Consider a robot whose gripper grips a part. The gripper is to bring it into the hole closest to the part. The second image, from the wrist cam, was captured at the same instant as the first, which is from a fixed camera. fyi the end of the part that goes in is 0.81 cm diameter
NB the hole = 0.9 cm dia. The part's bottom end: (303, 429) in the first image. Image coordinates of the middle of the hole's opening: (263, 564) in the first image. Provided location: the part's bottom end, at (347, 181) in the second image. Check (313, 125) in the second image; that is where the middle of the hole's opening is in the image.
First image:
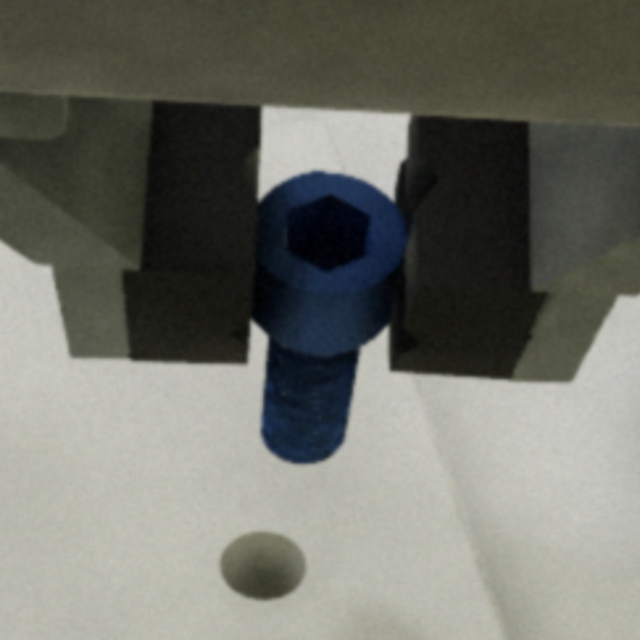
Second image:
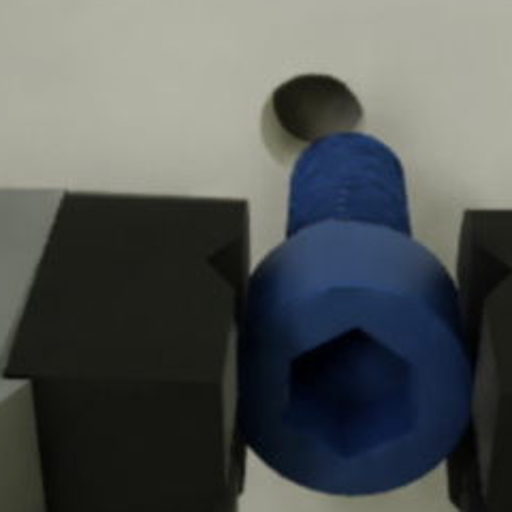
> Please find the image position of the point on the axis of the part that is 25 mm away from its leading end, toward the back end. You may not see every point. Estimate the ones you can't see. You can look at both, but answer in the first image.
(325, 256)

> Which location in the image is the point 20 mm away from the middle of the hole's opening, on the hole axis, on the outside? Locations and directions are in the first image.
(268, 436)

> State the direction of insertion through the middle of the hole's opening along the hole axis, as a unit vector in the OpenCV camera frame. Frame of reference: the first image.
[-0.01, 0.60, 0.80]

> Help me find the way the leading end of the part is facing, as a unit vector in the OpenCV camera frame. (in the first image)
[-0.03, 0.46, 0.89]

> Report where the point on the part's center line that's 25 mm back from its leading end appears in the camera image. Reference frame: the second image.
(350, 365)

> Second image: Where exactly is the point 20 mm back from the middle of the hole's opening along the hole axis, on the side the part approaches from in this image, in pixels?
(302, 179)

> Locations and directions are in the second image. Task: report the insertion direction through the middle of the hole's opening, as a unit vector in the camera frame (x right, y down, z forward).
[0.06, -0.21, 0.98]

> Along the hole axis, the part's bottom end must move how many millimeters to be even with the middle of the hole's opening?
21.0 mm

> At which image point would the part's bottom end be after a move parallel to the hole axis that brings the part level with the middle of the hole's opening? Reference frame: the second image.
(350, 124)

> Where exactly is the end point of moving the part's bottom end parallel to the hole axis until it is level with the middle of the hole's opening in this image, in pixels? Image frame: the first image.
(294, 564)

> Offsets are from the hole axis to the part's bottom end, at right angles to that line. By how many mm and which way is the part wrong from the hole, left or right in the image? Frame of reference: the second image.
3.3 mm right

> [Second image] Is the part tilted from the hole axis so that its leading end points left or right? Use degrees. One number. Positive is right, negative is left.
-1

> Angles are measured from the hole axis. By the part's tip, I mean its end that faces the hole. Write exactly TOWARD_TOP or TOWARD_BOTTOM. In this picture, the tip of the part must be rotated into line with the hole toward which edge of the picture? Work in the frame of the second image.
TOWARD_BOTTOM

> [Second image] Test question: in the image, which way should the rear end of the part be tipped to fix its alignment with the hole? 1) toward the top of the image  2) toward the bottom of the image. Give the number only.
1
